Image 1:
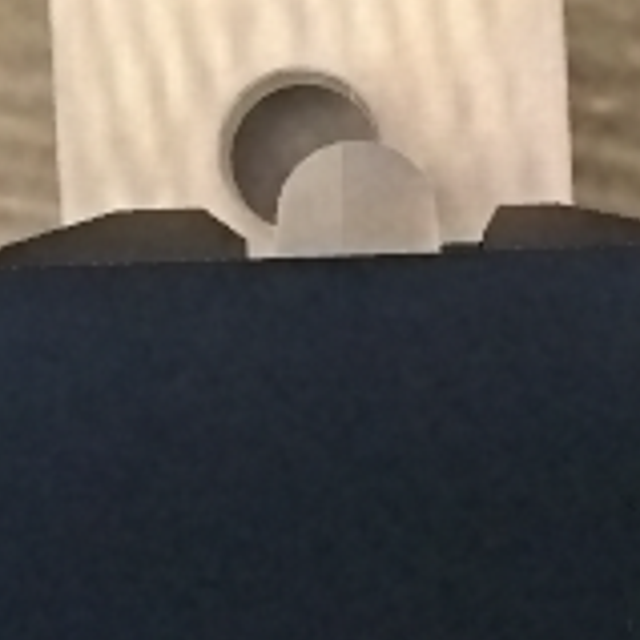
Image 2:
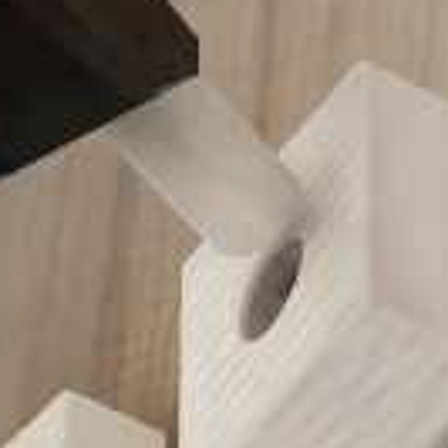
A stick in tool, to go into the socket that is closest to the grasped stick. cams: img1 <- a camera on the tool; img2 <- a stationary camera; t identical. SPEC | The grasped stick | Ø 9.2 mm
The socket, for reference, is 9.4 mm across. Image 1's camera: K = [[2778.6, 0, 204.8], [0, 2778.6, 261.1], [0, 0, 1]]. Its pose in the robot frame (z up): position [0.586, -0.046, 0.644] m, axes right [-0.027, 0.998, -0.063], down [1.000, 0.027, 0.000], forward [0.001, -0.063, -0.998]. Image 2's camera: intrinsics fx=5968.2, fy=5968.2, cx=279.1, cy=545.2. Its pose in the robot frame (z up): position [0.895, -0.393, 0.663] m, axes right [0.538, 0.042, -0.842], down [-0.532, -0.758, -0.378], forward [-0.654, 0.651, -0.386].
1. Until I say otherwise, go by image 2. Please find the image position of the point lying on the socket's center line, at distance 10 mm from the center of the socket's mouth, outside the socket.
(166, 239)

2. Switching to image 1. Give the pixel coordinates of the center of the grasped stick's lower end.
(356, 213)

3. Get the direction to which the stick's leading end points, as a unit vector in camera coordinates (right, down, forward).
[0.05, -0.37, 0.93]

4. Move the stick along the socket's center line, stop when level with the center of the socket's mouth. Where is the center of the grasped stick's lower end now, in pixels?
(357, 214)

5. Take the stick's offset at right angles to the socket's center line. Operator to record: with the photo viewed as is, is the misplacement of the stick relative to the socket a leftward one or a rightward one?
Rightward

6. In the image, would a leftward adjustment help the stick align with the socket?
Yes

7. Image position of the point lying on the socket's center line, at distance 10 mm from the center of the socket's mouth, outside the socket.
(295, 143)

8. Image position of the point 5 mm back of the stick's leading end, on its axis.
(356, 244)

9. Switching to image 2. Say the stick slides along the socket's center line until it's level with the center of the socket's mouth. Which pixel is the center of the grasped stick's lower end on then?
(293, 231)

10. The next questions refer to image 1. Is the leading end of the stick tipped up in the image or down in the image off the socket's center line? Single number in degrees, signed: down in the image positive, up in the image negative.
-21.9

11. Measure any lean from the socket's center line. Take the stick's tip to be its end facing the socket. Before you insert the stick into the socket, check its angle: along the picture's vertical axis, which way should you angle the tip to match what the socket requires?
Down

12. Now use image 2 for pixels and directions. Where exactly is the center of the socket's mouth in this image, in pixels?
(268, 286)

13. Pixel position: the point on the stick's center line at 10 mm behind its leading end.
(188, 143)

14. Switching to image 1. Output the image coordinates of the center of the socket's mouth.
(300, 150)

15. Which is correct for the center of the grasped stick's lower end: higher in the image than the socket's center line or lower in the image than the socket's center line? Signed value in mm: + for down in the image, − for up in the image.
3.8

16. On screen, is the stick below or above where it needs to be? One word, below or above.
below

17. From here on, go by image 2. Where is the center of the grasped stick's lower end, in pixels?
(258, 215)

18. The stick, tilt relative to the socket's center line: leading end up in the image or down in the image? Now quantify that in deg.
Down, 16.5°

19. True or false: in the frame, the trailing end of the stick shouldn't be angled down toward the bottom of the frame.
False
